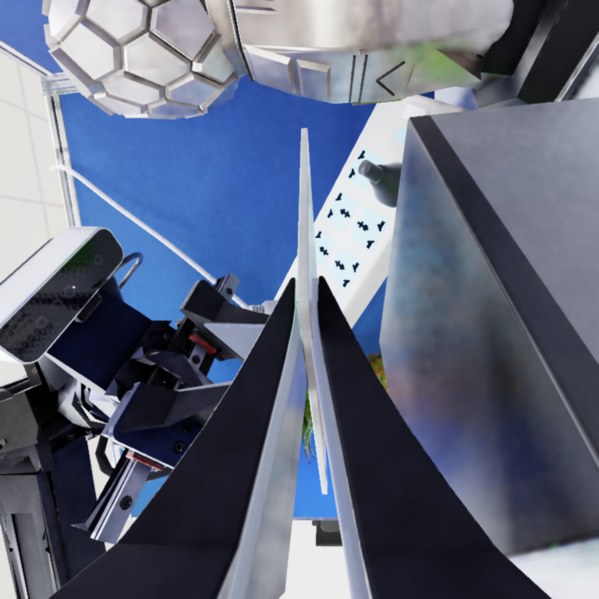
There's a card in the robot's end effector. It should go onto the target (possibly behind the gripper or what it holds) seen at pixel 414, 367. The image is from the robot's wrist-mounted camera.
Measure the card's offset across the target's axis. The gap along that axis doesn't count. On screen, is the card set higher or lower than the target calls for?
higher
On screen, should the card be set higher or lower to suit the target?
lower
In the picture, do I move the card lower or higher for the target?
Move it lower in the picture.
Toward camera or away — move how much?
8 mm away from the camera.
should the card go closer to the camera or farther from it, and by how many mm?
farther from the camera, 8 mm
